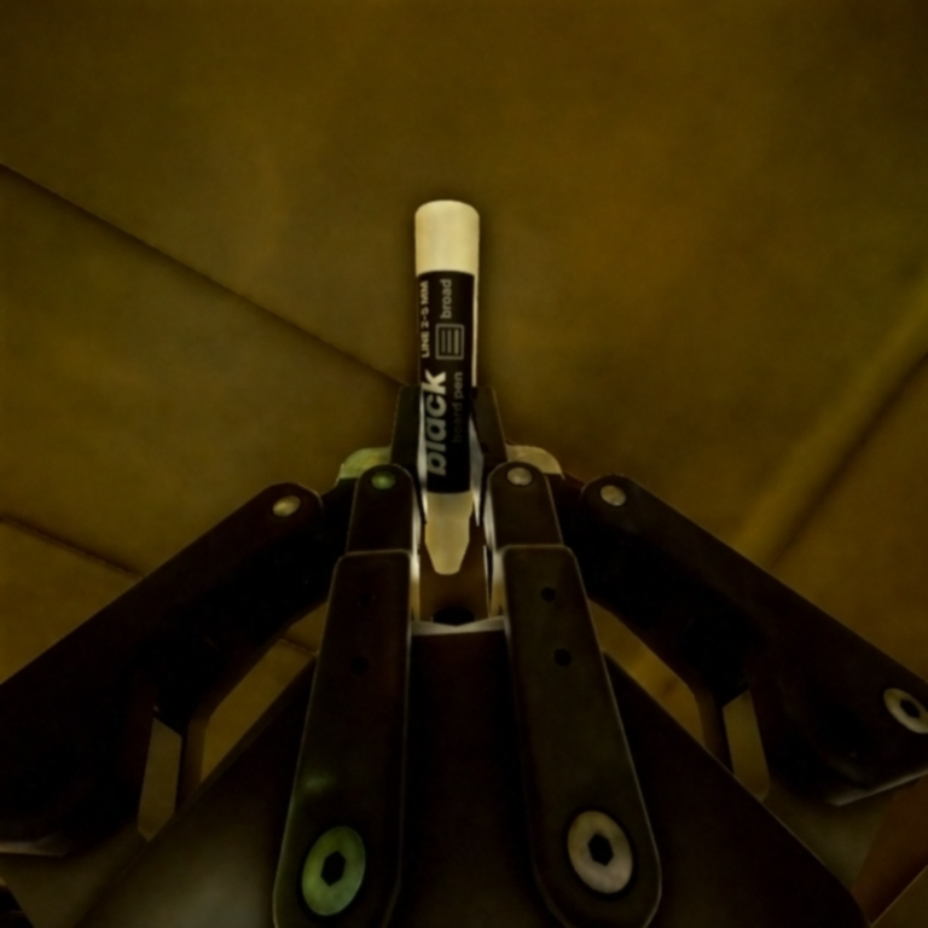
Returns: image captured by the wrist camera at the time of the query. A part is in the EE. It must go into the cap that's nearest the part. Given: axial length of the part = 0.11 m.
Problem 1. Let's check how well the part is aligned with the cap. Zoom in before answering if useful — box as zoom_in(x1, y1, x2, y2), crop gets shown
zoom_in(320, 410, 610, 700)
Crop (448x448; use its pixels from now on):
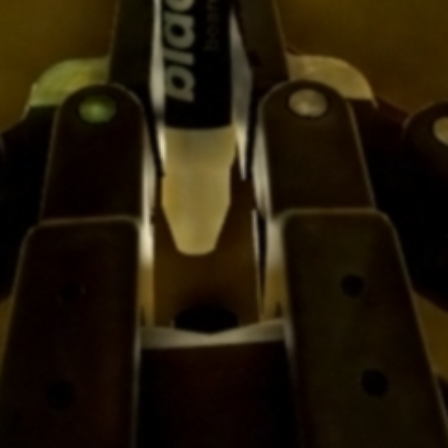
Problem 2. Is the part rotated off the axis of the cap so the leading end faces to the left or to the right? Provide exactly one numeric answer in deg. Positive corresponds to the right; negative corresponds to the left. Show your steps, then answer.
Leading end at (195, 246)
50 mm back along its center line: (195, 18)
If it were straight, that would be at (196, 17)
The difference has a component of 0.6 px to the left
At about 4.87 px/mm, that's 0.6 / 4.87 = 0.1 mm
Its rear end leans asin(0.1 / 50) = 0° that way
So: 0
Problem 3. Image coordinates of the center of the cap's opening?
(206, 323)
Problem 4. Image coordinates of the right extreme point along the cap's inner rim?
(239, 322)
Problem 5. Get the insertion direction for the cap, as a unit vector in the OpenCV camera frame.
[-0.01, 0.98, 0.18]
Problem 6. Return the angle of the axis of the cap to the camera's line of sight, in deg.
59
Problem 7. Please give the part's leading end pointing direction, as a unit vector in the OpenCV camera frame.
[-0.01, 0.98, 0.18]
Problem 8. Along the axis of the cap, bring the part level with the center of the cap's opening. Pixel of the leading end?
(195, 318)
